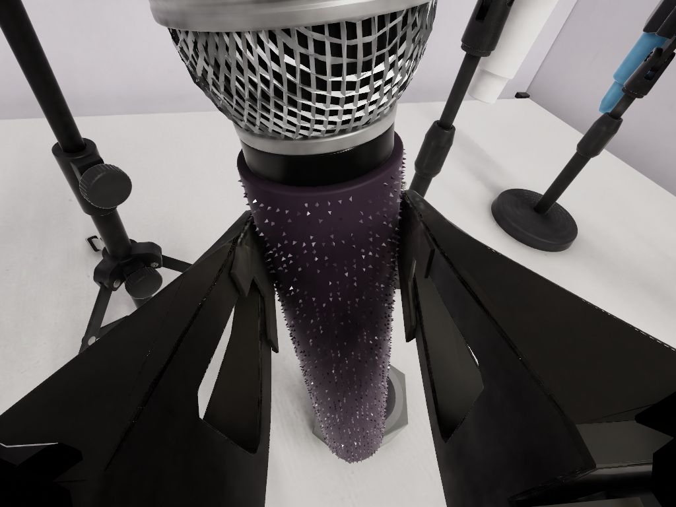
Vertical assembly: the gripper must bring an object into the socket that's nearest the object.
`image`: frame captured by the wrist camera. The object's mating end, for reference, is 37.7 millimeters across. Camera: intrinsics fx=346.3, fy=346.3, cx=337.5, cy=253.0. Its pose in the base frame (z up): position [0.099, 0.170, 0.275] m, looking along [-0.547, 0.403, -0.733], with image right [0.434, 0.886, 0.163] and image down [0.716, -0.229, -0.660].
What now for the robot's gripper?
Tilt the object's back end 14° right and 5° down in the image, pivoting on its bottom. Move the object 10.3 mm right and 25.6 mm up in the image. Then guide it straight in.
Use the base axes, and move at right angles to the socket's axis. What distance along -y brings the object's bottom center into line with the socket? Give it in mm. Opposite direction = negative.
-20.5
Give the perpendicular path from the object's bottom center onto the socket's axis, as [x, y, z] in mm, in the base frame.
[-18.5, 20.5, 0.0]
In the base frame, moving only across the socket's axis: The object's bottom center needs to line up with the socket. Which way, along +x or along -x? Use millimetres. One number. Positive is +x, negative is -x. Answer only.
-18.5
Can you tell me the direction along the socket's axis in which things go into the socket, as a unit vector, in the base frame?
[0.00, 0.00, -1.00]
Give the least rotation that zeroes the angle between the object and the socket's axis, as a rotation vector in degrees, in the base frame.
[-10, 10, 0]
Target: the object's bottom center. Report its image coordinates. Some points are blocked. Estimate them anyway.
(353, 429)
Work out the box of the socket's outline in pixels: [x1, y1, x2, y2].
[334, 362, 395, 425]
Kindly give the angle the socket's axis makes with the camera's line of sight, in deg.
24°
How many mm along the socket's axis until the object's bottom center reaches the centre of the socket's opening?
8.0 mm
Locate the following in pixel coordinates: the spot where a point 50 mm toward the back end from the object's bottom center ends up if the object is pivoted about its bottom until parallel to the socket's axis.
(373, 400)
